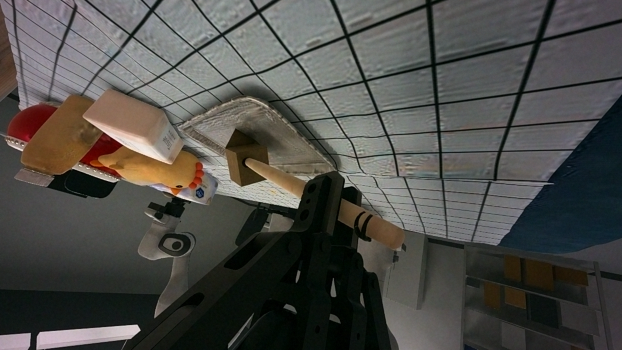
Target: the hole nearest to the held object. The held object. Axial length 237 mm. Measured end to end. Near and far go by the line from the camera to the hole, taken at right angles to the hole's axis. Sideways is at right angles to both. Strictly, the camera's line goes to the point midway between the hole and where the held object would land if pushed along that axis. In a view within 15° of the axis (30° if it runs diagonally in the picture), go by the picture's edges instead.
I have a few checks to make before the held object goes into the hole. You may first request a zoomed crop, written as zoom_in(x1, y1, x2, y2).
zoom_in(180, 110, 280, 210)
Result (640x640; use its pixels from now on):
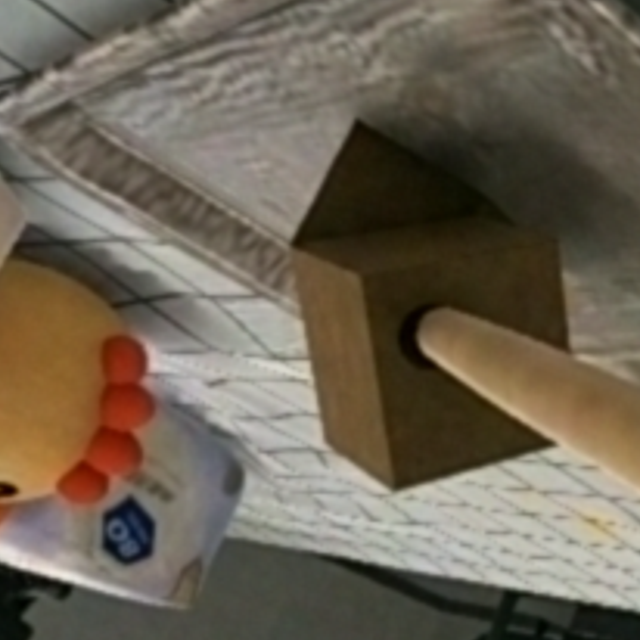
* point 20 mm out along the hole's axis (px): (471, 355)
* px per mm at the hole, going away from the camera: 4.3
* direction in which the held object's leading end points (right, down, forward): [-0.52, -0.19, 0.83]
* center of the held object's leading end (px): (443, 333)
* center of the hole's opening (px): (432, 336)
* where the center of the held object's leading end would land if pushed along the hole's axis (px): (435, 329)
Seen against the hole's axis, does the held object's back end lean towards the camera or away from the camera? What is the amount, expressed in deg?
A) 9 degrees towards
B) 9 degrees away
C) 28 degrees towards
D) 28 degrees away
A
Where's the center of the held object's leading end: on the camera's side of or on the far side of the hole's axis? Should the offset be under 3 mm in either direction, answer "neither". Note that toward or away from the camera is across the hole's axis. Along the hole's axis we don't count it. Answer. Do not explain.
neither
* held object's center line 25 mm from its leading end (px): (476, 350)
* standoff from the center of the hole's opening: 4 mm
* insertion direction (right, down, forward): [-0.64, -0.24, 0.73]
